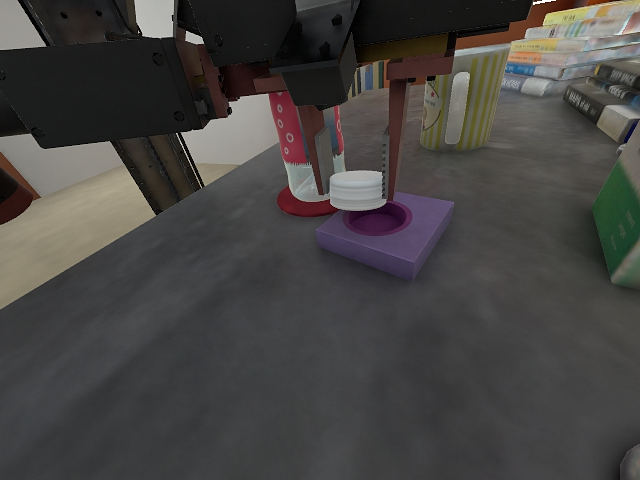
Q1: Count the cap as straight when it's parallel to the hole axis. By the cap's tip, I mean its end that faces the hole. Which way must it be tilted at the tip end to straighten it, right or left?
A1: right

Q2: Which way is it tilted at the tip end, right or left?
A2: left

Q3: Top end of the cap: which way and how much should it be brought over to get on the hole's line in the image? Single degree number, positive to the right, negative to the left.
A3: -3°

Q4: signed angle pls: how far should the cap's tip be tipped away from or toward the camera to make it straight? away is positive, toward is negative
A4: +12°

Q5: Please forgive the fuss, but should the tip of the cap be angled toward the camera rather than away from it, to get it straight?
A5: No

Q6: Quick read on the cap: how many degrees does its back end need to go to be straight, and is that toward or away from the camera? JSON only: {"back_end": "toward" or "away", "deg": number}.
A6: {"back_end": "toward", "deg": 12}

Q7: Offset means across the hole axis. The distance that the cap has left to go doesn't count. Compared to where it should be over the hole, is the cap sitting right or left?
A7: left

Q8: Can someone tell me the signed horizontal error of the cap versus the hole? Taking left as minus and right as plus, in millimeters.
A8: -12.9 mm

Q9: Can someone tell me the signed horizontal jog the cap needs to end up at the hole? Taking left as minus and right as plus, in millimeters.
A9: +12.9 mm
